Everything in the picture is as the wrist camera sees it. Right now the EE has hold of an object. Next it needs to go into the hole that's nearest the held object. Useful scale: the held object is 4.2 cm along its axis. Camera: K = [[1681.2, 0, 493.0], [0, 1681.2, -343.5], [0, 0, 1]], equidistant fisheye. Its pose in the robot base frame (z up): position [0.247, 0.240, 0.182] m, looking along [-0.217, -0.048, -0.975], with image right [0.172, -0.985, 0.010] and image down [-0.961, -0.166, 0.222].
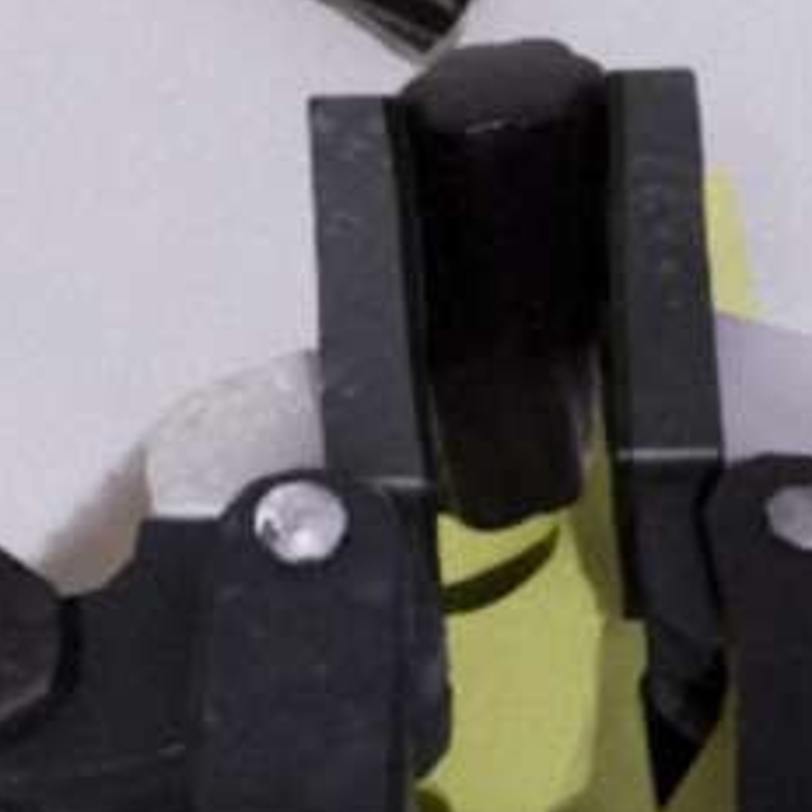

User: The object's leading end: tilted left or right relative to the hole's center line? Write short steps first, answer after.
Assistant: Leading end at (505, 483)
30 mm back along its center line: (494, 201)
If it were straight, that would be at (414, 212)
The difference has a component of 78.7 px right
At about 12.51 px/mm, that's 78.7 / 12.51 = 6.3 mm
Its rear end leans asin(6.3 / 30) = 12° that way, so its leading end points left
Answer: left
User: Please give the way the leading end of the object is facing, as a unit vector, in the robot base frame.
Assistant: [-0.98, -0.20, 0.01]
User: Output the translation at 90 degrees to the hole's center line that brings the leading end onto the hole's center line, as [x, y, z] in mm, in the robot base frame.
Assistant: [-2.3, 5.1, 0.7]
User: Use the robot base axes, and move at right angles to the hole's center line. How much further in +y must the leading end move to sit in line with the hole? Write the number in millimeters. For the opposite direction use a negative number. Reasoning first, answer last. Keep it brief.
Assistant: Move right ≈ -5.6 mm, along [0.40, -0.89, -0.21]
Move away from the camera ≈ 0.5 mm, along [-0.09, 0.20, -0.98]
y: -5.6 × -0.89 + 0.5 × 0.2 = 5.1 mm
Answer: 5.1
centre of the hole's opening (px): (459, 544)
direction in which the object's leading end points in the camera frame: [0.03, 0.98, 0.22]
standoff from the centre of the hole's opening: 5.8 mm
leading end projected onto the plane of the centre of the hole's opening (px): (520, 528)
